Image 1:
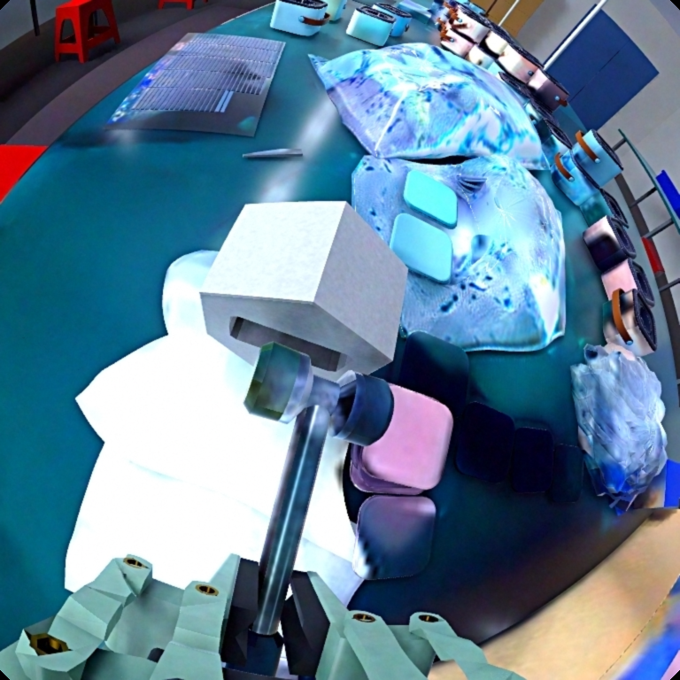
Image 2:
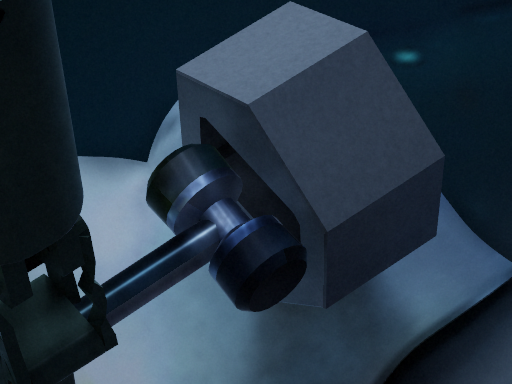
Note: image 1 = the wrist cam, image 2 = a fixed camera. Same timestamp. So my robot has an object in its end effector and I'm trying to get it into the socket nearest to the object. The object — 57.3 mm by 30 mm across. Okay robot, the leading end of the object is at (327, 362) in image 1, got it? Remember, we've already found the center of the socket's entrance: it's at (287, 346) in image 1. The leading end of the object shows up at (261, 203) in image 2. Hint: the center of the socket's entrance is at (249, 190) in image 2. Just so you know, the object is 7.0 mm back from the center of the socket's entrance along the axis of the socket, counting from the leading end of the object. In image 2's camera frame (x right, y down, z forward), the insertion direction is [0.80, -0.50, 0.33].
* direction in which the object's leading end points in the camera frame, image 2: [0.79, -0.52, 0.32]
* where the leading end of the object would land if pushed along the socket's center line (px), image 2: (278, 192)
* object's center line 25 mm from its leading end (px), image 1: (312, 420)
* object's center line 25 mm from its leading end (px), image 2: (201, 242)
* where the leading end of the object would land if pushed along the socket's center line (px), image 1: (331, 347)
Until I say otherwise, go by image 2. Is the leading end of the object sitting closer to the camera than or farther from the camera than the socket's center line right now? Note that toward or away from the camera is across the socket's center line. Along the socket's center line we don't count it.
closer
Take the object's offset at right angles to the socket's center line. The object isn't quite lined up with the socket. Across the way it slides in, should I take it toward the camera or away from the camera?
away
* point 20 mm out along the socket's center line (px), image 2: (203, 219)
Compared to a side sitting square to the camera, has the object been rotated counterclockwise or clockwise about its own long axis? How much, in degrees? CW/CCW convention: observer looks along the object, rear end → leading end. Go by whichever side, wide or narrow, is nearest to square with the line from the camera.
25.4° counterclockwise
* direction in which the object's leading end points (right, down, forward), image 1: [0.23, -0.90, 0.37]
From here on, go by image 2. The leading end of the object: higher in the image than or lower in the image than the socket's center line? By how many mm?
5.9 mm lower
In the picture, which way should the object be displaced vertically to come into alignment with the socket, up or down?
Up
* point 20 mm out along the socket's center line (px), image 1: (275, 386)
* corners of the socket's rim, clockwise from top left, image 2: (198, 110), (300, 220), (300, 269), (202, 161)
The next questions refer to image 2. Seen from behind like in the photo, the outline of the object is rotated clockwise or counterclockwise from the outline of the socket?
clockwise
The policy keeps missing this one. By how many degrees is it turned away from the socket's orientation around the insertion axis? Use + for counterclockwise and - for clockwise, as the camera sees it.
-3.0°
